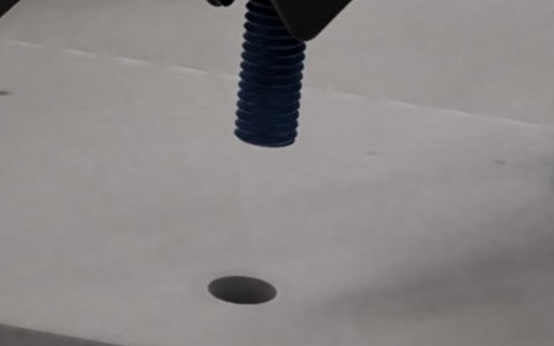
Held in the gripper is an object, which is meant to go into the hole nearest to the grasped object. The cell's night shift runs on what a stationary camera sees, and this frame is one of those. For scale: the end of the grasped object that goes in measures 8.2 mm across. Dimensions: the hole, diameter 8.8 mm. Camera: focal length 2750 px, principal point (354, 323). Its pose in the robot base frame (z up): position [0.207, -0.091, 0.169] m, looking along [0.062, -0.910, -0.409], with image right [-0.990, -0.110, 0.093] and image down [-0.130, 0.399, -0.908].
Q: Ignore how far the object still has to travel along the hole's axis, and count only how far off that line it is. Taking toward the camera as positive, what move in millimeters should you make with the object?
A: -4 mm
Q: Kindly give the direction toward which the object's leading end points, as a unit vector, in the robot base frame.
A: [0.01, 0.00, -1.00]
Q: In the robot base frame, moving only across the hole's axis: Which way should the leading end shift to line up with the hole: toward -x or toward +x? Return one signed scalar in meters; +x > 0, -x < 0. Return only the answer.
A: 0.002
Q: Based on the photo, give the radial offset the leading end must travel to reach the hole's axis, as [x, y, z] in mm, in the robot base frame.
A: [1.7, -3.9, 0.0]
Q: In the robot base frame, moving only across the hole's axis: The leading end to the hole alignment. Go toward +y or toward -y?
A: -y
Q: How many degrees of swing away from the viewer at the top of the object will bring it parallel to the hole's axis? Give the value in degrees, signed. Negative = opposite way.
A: 0
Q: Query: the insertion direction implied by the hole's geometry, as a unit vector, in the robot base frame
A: [0.00, 0.00, -1.00]
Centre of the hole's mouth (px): (242, 289)
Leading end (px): (265, 138)
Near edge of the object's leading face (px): (264, 149)
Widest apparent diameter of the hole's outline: 68 px
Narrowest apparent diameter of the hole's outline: 27 px
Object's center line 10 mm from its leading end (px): (272, 63)
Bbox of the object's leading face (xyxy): [233, 126, 296, 149]
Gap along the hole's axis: 0.023 m
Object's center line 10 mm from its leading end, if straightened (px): (271, 63)
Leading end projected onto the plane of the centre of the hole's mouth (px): (251, 302)
